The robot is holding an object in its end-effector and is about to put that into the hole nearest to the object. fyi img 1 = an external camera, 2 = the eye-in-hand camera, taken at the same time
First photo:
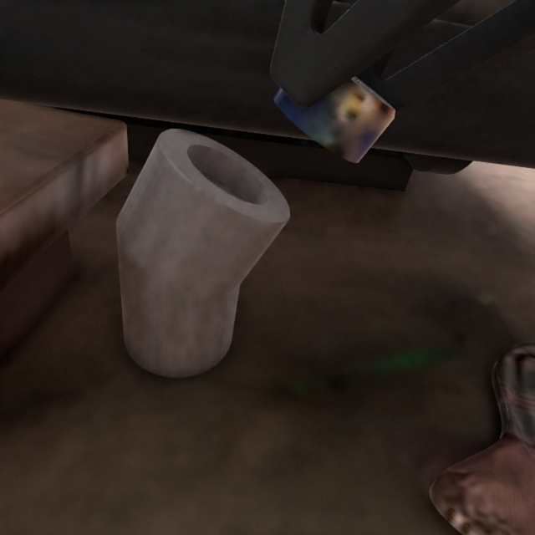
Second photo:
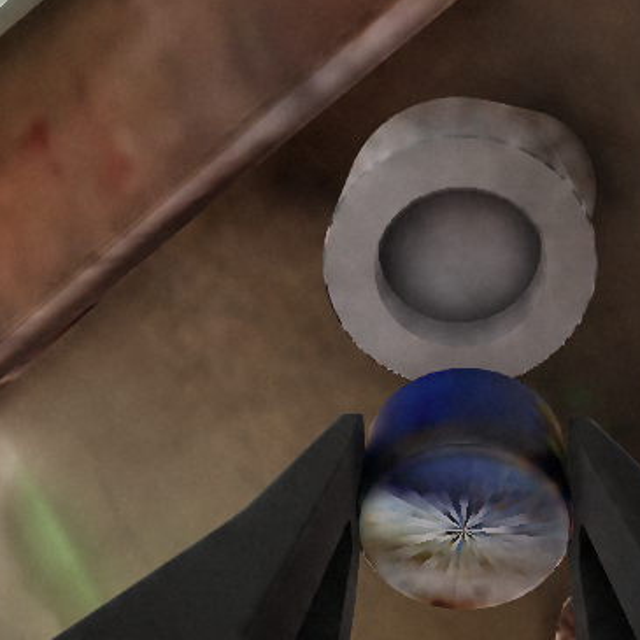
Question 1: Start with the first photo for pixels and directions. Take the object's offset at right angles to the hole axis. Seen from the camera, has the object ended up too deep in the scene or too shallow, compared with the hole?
Too shallow
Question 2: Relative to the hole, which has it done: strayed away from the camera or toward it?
toward
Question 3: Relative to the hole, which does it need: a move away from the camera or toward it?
away
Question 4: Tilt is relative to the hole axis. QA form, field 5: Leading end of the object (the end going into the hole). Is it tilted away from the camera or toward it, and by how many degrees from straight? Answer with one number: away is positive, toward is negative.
2°
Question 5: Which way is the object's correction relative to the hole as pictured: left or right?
Left
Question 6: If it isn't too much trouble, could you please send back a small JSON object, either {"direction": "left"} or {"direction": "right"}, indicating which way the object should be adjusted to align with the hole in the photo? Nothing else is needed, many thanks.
{"direction": "left"}
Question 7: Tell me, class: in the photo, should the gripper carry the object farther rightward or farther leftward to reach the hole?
It should carry it farther leftward.
